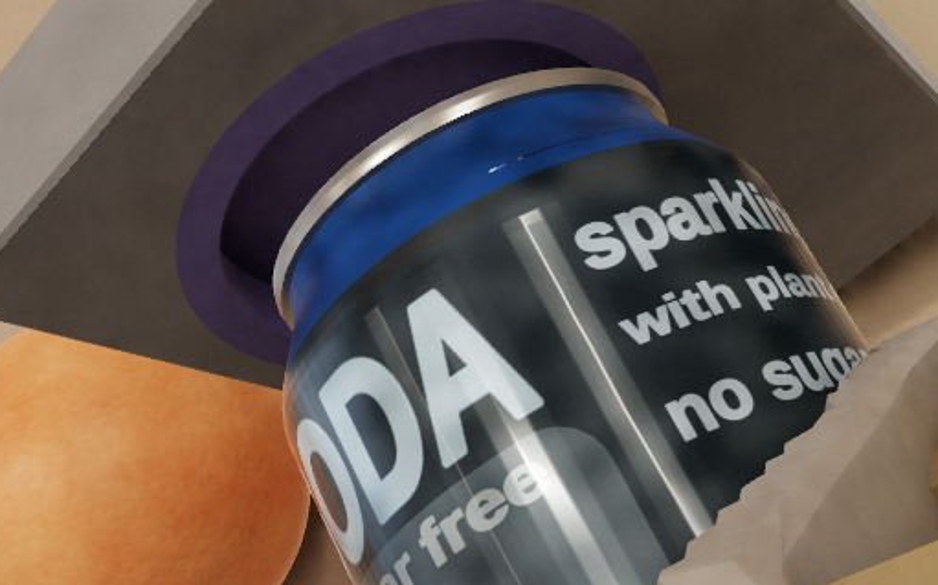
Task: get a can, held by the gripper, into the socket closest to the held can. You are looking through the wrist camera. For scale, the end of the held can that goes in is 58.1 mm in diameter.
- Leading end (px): [472, 214]
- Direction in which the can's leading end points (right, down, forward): [-0.44, -0.85, 0.30]
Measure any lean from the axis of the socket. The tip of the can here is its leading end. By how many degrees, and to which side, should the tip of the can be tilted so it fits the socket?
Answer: 2° to the right
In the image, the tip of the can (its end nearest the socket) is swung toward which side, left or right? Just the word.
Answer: left
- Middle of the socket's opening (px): [432, 211]
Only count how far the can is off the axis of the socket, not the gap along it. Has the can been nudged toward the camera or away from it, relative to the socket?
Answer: Toward it
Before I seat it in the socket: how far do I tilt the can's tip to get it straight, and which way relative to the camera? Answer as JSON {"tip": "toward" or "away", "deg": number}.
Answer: {"tip": "away", "deg": 9}
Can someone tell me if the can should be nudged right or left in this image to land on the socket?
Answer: It should be nudged left.
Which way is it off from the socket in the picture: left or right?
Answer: Right
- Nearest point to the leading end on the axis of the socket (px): [463, 274]
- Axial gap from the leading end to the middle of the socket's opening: 11.7 mm
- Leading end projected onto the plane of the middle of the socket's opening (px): [439, 149]
